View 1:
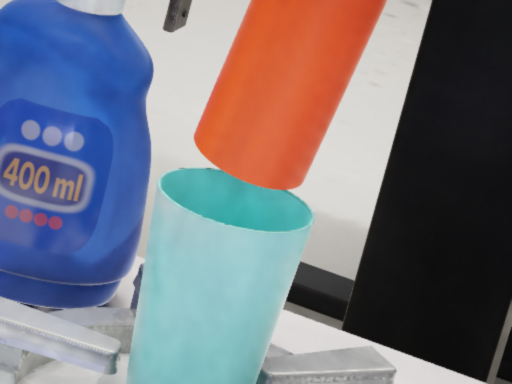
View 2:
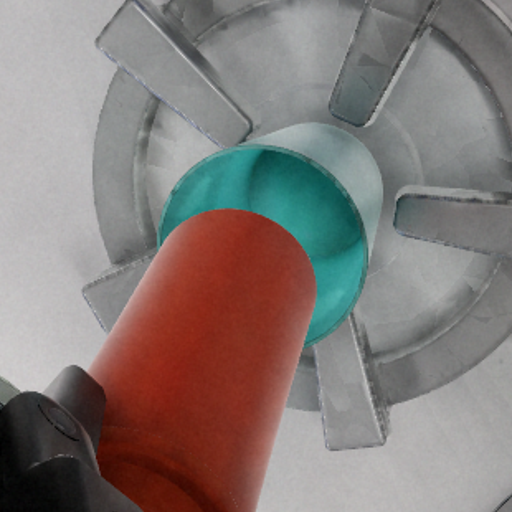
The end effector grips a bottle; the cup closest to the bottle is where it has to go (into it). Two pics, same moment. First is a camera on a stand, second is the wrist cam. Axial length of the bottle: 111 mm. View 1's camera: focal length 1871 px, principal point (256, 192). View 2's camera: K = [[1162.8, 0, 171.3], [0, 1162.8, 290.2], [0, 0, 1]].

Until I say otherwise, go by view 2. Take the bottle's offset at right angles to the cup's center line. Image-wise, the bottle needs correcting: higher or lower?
Higher
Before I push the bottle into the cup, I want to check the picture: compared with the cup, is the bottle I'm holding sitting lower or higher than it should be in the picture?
lower
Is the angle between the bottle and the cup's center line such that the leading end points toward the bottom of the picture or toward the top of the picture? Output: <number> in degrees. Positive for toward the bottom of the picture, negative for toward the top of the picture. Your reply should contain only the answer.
-10
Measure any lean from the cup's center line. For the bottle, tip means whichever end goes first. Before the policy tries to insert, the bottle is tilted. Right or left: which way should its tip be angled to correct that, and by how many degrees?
Right, 3 degrees
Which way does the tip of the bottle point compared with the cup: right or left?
Left
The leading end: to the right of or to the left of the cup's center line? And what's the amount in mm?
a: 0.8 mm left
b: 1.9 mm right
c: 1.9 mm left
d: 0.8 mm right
c
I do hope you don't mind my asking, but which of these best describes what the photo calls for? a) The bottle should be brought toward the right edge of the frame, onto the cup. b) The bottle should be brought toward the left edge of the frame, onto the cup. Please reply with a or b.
a
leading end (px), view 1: (248, 157)
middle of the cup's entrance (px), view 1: (236, 199)
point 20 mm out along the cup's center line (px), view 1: (252, 136)
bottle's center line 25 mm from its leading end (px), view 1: (281, 84)
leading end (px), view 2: (234, 284)
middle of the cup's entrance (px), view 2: (259, 252)
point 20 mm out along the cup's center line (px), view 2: (237, 277)
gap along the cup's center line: 14.6 mm
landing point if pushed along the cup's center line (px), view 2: (250, 266)
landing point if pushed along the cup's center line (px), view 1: (237, 203)
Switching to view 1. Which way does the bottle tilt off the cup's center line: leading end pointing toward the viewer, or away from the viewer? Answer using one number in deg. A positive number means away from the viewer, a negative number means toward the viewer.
+6
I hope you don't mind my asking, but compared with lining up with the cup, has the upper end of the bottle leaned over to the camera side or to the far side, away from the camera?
Camera side
